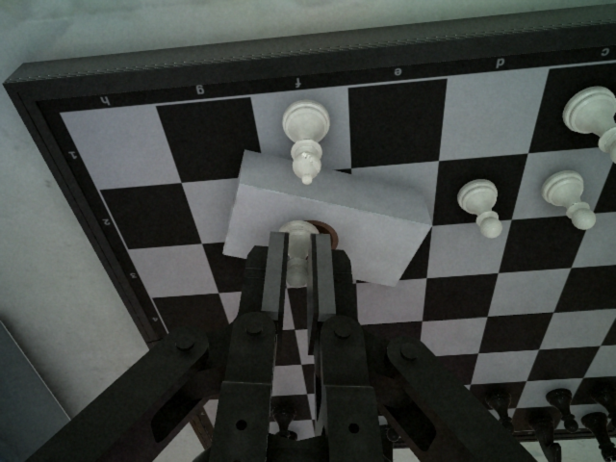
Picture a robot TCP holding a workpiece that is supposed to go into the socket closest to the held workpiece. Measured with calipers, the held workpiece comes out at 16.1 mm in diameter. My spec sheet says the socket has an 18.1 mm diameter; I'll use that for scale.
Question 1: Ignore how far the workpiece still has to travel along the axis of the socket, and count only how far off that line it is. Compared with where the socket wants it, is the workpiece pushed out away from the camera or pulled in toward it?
Pulled in

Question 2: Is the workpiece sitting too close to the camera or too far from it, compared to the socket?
Too close

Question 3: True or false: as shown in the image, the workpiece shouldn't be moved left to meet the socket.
True

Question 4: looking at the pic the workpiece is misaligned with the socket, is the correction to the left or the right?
to the right

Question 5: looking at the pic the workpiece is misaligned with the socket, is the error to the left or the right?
to the left
